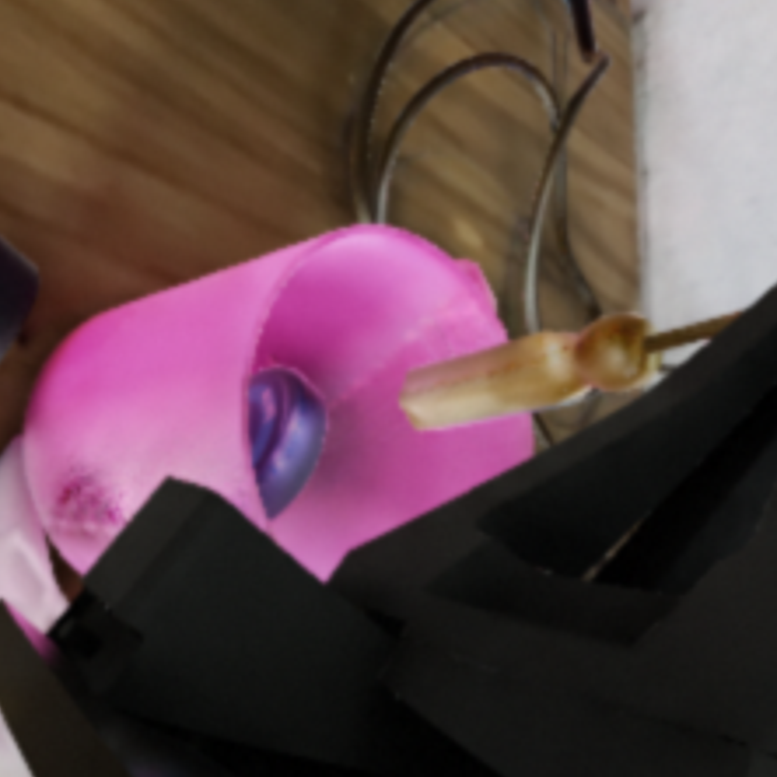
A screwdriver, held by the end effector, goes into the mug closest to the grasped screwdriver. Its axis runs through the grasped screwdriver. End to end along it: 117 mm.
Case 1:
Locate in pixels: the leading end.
(417, 401)
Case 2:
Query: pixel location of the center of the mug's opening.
(409, 431)
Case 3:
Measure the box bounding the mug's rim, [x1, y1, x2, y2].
[249, 233, 528, 634]
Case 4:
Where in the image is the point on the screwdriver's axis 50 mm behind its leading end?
(616, 353)
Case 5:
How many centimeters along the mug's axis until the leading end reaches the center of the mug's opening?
0.3 cm
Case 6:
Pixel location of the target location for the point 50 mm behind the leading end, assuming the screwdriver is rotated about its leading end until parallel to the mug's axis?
(645, 364)
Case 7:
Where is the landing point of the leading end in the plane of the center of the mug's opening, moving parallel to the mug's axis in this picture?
(405, 402)
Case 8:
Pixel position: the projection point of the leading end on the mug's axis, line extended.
(421, 430)
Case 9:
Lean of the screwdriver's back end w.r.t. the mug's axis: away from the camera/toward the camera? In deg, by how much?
Toward, 9°
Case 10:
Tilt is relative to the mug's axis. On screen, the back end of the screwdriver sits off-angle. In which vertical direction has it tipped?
Up
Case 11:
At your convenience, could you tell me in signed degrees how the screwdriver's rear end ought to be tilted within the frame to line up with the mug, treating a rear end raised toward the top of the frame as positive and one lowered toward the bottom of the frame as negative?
-3°
